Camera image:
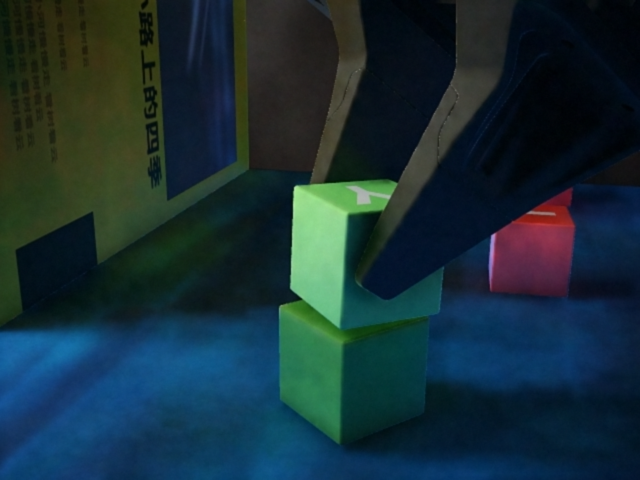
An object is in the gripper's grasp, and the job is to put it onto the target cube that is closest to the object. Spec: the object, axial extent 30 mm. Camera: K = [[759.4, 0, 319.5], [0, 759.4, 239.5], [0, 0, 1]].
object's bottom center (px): [362, 301]
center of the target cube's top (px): [353, 310]
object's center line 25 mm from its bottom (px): [368, 212]
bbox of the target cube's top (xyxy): [277, 282, 431, 343]
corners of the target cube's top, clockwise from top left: [277, 304], [362, 282], [431, 315], [342, 343]
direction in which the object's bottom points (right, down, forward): [-0.04, 0.95, 0.30]
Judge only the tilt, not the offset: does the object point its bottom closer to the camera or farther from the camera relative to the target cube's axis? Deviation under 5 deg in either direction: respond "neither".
neither
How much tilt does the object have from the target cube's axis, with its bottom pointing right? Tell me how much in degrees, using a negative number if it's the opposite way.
-2
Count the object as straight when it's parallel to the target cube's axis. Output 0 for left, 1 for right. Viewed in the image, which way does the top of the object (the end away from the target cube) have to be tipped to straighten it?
0
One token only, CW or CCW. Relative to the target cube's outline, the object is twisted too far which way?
CW
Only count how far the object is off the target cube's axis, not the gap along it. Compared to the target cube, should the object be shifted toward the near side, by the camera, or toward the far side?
Toward the far side, 2.1 mm.
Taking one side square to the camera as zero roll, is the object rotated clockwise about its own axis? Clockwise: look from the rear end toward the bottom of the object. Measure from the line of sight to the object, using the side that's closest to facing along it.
no
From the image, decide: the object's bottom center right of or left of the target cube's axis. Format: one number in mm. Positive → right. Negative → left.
+2.4
